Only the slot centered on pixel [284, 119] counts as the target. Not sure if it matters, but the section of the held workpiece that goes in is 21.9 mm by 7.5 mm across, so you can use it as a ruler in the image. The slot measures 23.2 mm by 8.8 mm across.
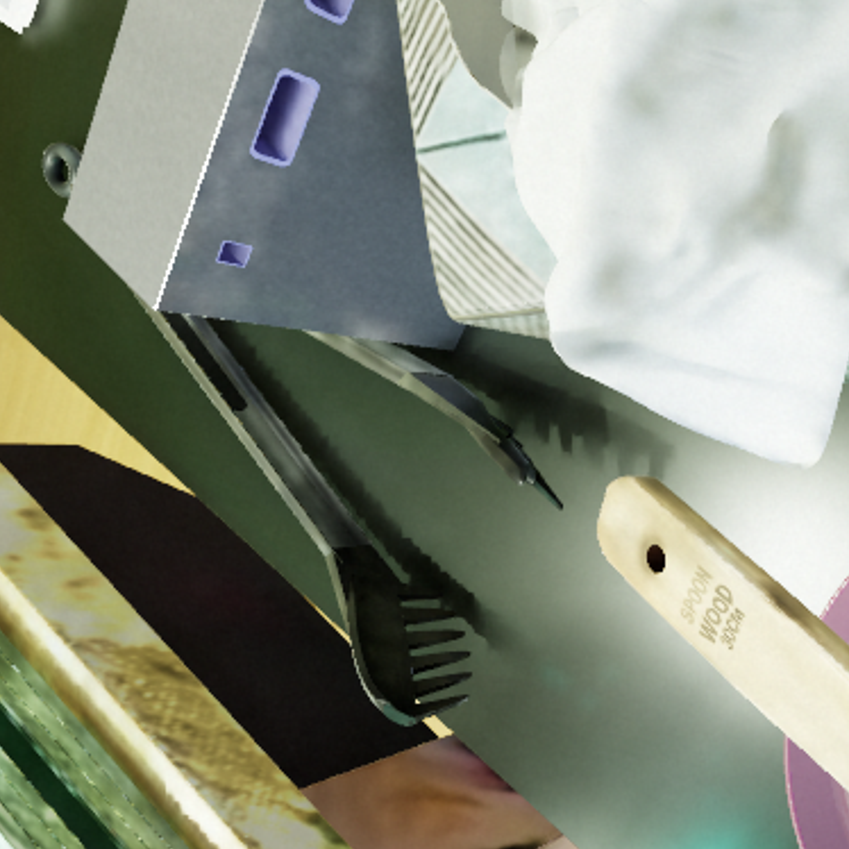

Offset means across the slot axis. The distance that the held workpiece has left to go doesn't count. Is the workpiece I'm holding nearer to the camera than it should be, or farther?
It's nearer than it should be.
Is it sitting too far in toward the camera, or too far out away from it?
Too far in toward the camera
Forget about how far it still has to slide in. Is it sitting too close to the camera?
Yes
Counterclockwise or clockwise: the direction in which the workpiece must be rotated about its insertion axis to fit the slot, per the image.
clockwise
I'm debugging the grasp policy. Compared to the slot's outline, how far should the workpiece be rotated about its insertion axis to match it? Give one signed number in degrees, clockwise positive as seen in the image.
9°
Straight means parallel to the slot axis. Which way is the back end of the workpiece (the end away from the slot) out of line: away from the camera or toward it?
Toward it
